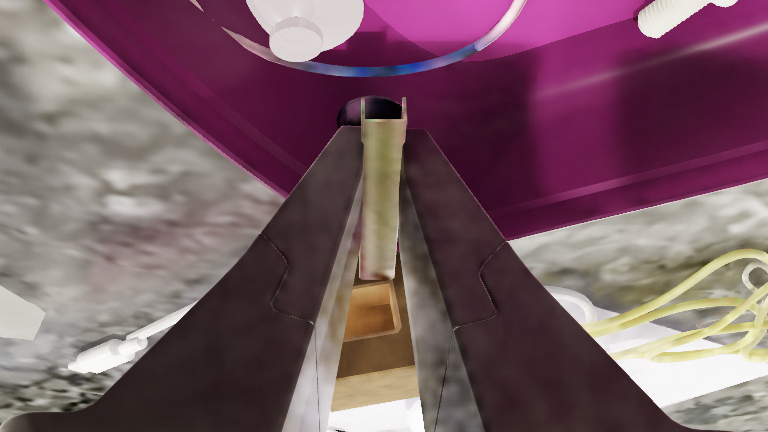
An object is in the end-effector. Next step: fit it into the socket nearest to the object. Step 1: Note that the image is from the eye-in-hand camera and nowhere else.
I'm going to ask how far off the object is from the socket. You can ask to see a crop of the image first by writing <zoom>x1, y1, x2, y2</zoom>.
<zoom>240, 90, 500, 350</zoom>
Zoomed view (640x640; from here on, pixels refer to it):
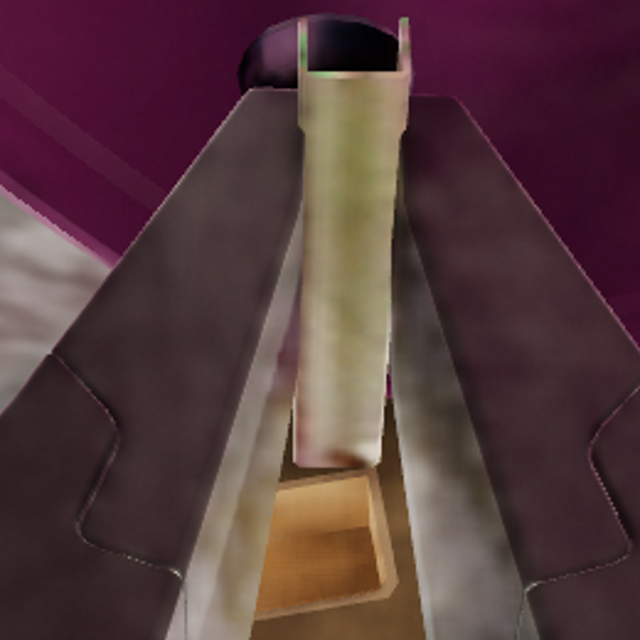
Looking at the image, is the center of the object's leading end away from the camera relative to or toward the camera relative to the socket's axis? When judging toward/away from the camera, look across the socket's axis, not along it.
away
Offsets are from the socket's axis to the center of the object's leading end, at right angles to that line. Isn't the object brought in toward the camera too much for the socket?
No
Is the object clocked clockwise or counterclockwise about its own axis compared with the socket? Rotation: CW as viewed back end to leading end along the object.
clockwise
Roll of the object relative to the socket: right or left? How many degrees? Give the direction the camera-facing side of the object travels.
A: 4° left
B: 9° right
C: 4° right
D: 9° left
D
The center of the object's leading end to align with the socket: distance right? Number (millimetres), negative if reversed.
-3
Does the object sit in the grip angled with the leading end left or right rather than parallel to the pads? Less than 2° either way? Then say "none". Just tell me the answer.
none
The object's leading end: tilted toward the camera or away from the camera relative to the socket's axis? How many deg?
4° toward
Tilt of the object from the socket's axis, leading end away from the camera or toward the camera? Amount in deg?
4° toward
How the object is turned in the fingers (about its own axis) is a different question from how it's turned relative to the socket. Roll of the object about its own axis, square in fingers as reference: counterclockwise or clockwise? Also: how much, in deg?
2° counterclockwise
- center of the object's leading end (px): (336, 440)
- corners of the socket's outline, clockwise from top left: (221, 500), (367, 475), (389, 589), (239, 614)
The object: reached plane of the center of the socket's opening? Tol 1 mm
no
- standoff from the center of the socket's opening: 8 mm
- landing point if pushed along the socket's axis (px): (339, 479)
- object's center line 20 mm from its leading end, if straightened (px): (327, 321)
